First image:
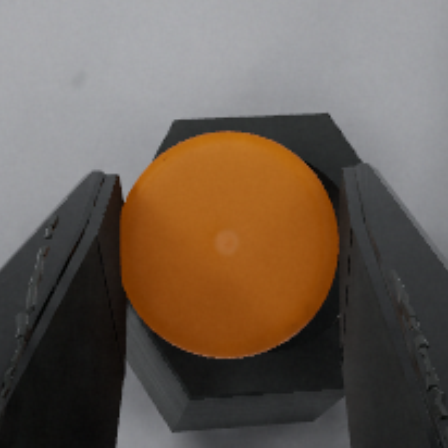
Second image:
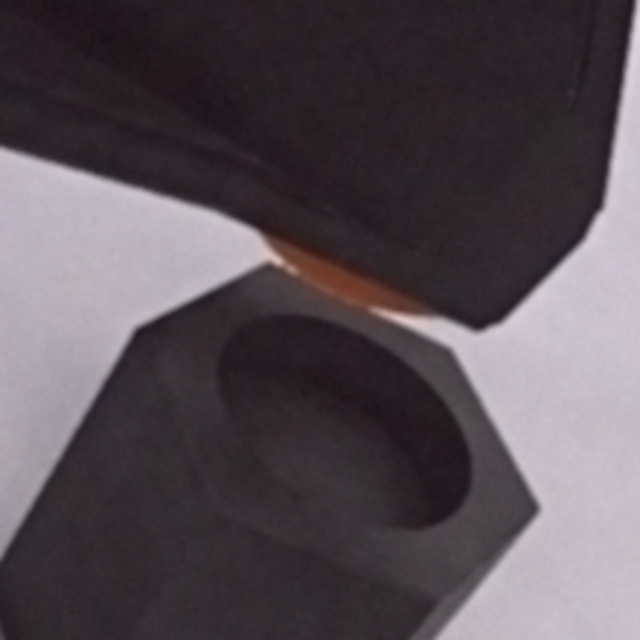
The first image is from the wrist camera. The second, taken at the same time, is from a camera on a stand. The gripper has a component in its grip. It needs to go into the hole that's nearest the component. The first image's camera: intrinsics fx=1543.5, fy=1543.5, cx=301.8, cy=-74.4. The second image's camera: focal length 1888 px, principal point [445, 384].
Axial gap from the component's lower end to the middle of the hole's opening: 14.6 mm

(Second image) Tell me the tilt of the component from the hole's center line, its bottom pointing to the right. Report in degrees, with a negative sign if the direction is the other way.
13.1
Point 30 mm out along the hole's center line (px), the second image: [554, 124]
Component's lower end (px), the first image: [231, 246]
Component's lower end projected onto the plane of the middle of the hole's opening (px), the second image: [296, 368]
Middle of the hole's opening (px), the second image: [348, 417]
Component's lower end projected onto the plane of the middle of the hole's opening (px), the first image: [219, 276]

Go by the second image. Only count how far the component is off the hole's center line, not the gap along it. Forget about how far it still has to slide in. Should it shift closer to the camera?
Yes
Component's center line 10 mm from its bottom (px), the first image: [226, 242]
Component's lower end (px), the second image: [386, 233]
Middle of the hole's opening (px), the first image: [262, 248]
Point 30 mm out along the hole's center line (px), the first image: [299, 177]

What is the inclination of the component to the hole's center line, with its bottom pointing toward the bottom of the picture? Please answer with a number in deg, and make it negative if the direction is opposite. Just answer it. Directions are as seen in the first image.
-10.4

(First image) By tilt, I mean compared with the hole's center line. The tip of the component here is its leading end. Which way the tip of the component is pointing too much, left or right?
It points too much to the right.
